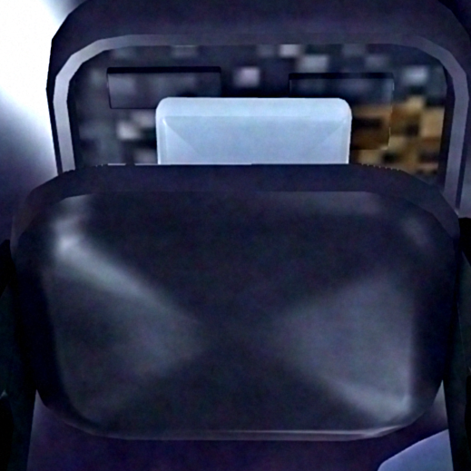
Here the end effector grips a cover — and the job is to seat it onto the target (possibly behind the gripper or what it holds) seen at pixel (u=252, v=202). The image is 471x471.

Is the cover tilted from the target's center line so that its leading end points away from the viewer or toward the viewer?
Away

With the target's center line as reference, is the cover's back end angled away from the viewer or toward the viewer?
Toward

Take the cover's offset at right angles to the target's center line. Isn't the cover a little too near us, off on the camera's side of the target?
No

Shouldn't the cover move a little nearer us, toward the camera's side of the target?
Yes

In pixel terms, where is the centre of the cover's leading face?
(235, 299)

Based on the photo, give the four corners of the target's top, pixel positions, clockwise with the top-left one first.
(153, 114), (355, 115), (341, 280), (161, 278)

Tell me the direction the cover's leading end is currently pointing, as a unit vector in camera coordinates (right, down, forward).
[0.02, -0.50, 0.87]

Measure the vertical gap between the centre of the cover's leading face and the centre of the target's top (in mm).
10.8 mm

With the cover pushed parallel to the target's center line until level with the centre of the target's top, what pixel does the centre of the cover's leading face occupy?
(235, 218)
